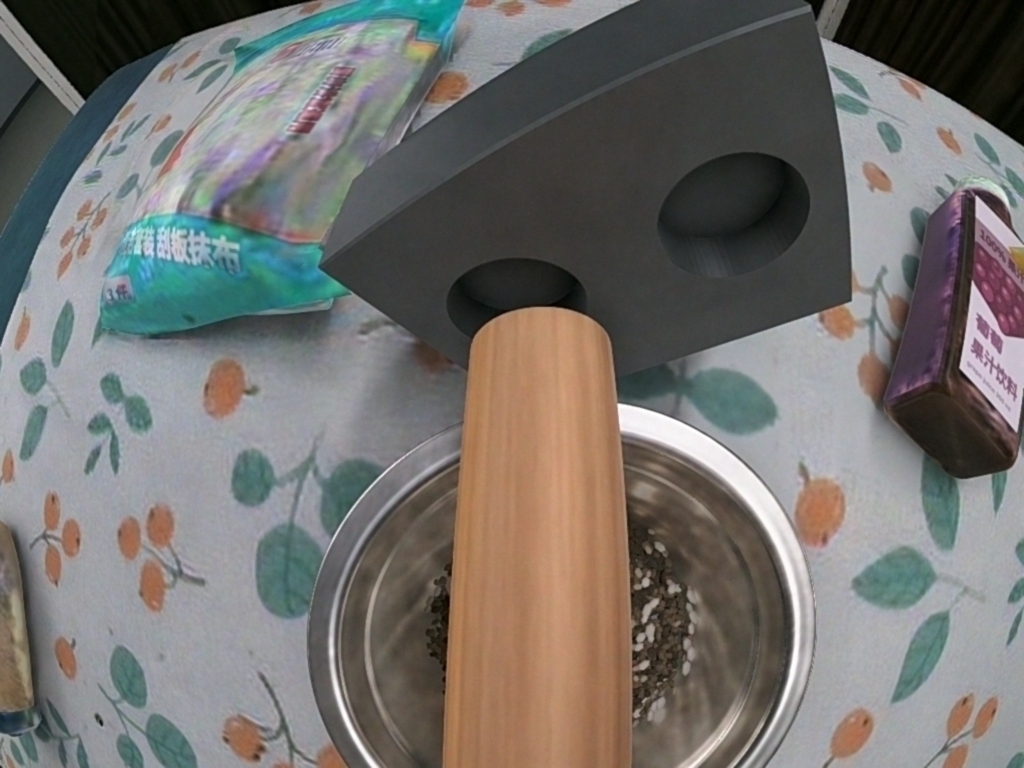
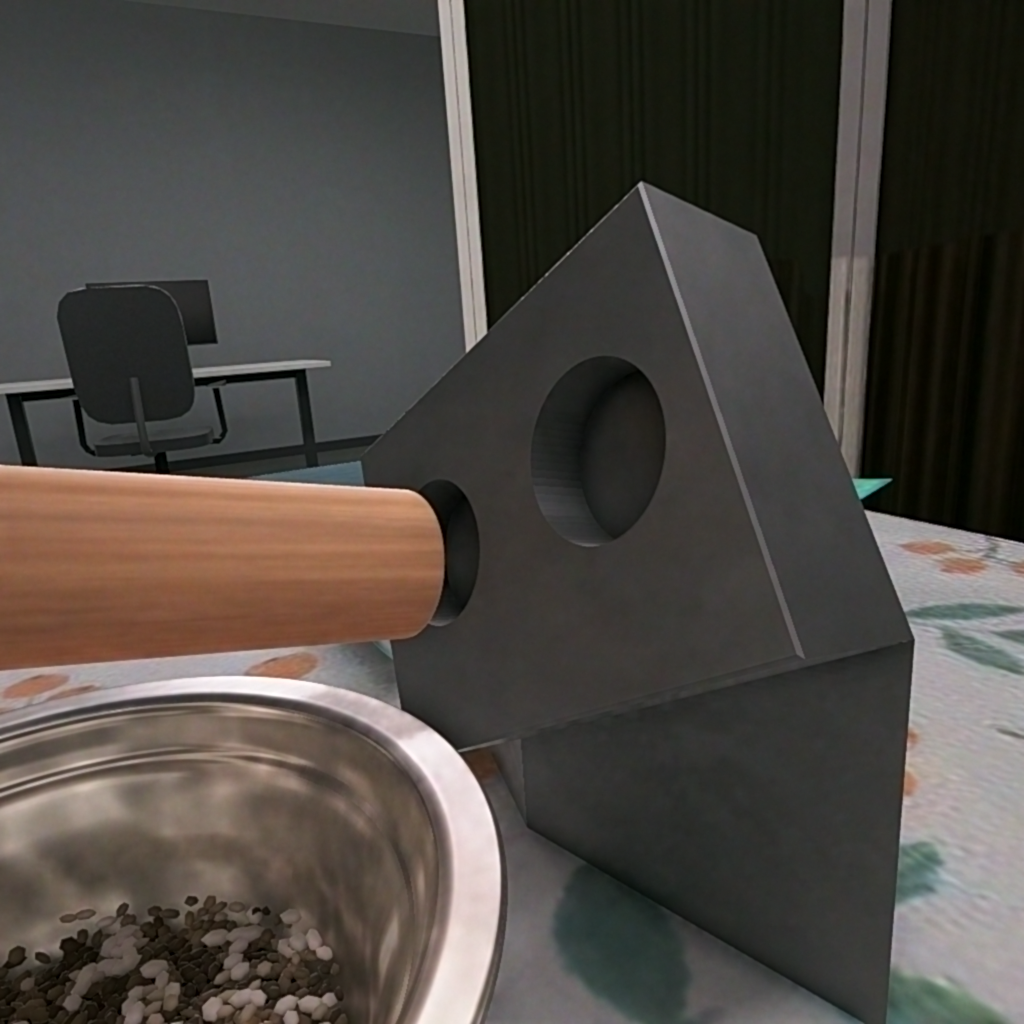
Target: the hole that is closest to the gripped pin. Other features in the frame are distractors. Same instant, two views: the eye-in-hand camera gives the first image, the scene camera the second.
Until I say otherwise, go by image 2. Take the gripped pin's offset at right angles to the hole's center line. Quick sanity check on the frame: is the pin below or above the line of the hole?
Below
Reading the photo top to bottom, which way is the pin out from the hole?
Toward the bottom
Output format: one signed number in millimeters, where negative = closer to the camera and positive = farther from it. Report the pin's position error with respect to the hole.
-4
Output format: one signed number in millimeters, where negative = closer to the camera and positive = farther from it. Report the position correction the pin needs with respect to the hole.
4
